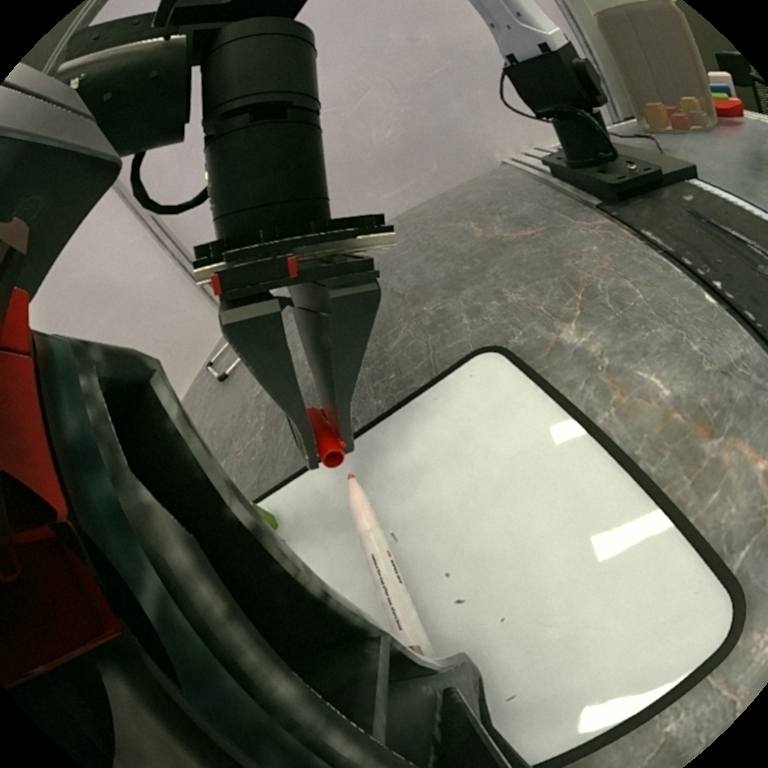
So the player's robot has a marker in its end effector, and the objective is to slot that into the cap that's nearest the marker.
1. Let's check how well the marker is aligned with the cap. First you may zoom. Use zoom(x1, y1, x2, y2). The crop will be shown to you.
zoom(290, 410, 410, 530)
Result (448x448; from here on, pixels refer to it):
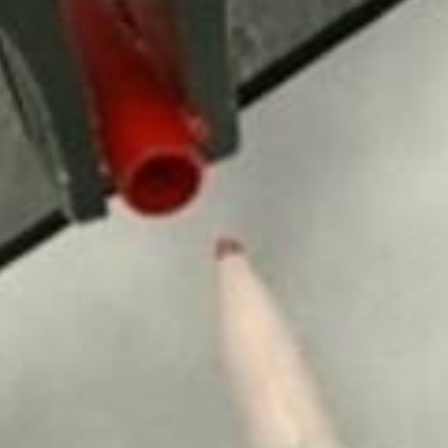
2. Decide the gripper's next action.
Swing the marker's rear end 8° to the right and 6° toward the viewer, pivoting on its leading end. Move the marker 3.1 mm to the left and 7.4 mm toward the viewer. Then guide it straight in.
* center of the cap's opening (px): (163, 184)
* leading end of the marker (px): (222, 239)
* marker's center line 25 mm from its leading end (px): (281, 409)
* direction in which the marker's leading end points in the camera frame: [-0.31, -0.54, 0.78]
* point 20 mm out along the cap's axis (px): (220, 293)
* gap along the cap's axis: 5.3 mm
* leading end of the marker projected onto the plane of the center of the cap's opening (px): (208, 212)
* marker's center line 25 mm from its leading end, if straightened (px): (305, 383)
